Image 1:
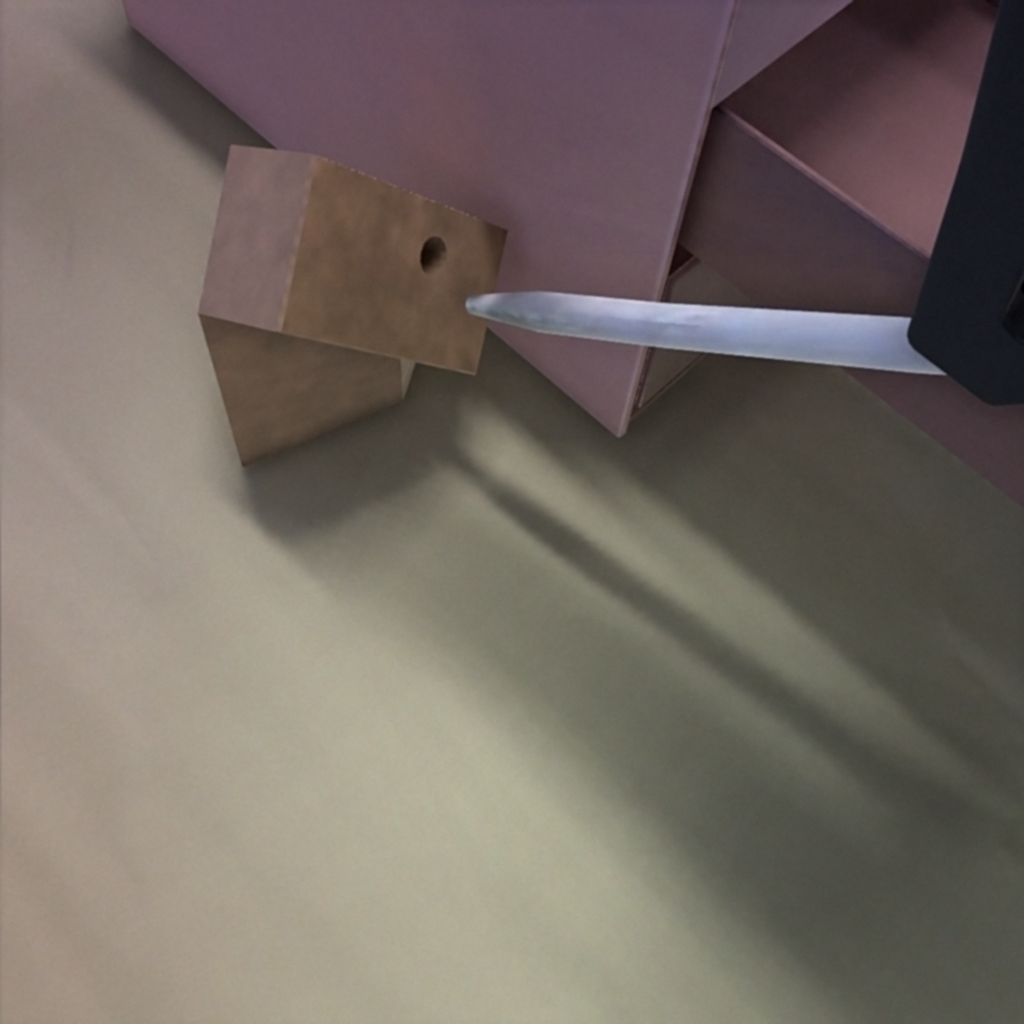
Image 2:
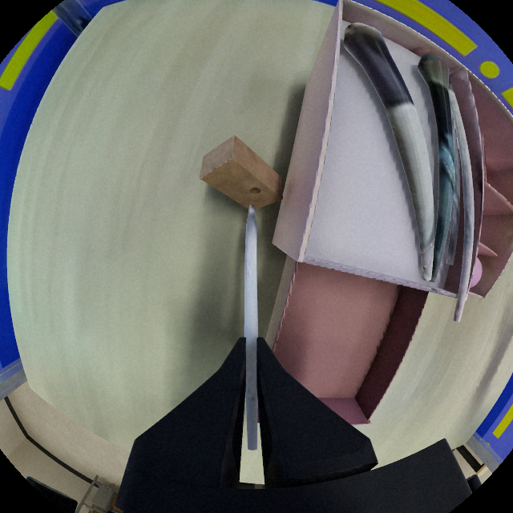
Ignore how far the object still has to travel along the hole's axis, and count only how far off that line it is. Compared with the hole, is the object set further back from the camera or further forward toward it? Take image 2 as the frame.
Further back

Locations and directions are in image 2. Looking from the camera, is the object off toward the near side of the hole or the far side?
Far side

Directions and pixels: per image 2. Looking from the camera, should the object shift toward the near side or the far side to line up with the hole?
Near side

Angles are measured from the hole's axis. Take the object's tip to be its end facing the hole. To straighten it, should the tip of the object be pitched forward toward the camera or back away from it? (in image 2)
The tip should be pitched forward toward the camera.

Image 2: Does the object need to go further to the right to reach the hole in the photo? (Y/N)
Y

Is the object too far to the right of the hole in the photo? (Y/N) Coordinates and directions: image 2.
N

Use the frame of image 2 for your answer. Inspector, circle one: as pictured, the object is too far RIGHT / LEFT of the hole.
Left
